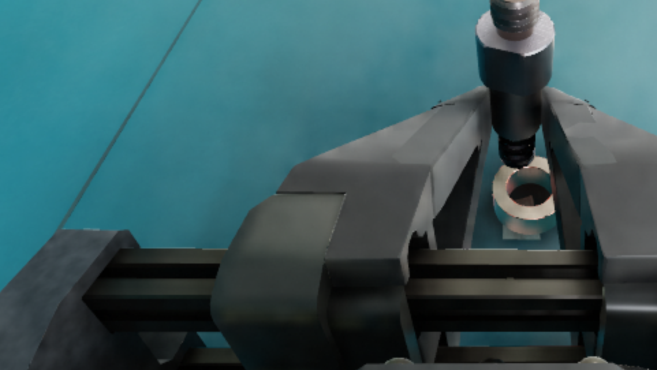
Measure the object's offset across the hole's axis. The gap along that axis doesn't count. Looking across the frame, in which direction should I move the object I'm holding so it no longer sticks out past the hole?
To the right.
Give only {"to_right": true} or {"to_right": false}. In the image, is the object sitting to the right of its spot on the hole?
{"to_right": false}
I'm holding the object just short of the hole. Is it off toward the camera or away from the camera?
It's off away from the camera.
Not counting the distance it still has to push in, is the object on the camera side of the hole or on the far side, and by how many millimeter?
On the far side, 8.1 mm.
